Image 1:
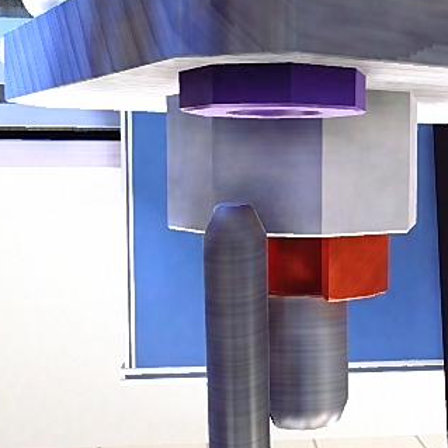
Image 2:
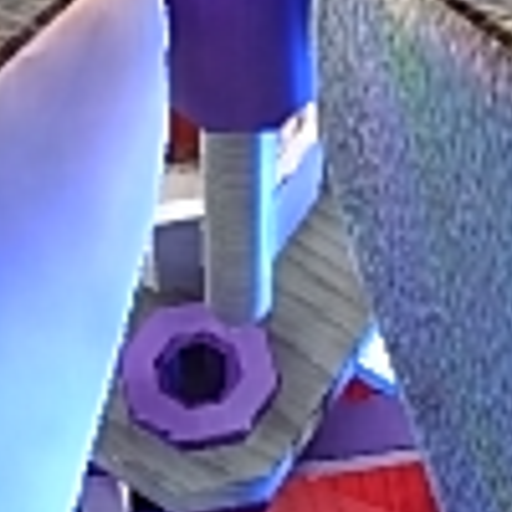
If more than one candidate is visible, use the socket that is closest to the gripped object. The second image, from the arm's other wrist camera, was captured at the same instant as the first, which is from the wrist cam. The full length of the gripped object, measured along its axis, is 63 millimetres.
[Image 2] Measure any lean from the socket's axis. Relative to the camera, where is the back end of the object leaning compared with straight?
Away from the camera
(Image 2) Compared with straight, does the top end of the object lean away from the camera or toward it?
away
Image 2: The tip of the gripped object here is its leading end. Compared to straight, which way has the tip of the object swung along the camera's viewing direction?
Toward the camera
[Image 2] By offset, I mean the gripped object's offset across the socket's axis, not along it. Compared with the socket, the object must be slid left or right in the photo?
Left
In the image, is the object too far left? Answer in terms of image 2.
No
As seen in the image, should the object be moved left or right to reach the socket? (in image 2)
Left
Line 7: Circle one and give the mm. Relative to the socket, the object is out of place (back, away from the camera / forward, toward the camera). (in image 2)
Back, away from the camera, 2.9 mm
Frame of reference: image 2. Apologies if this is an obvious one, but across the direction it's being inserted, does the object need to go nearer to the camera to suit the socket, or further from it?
nearer
